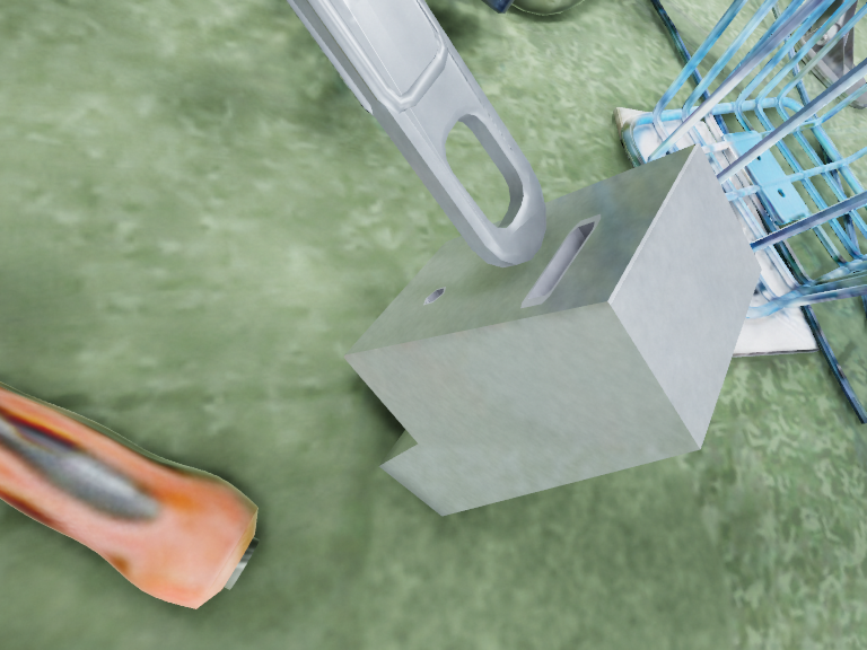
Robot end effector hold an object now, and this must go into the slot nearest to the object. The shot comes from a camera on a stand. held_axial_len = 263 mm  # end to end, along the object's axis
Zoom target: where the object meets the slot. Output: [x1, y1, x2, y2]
[290, 0, 770, 480]
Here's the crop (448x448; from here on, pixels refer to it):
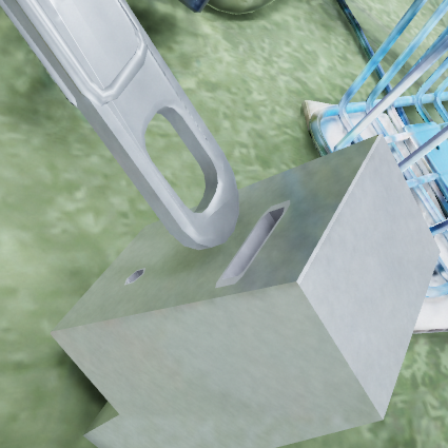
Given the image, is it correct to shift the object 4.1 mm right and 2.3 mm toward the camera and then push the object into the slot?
Not yet. Swing the object's back end 8° away from the camera, pivoting on its leading end. Then make that move, and guide it straight in.
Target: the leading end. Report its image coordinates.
[227, 233]
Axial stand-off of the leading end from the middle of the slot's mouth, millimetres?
4.2 mm
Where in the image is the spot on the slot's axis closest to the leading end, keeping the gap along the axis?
[245, 226]
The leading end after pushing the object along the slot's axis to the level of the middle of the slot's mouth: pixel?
[236, 248]
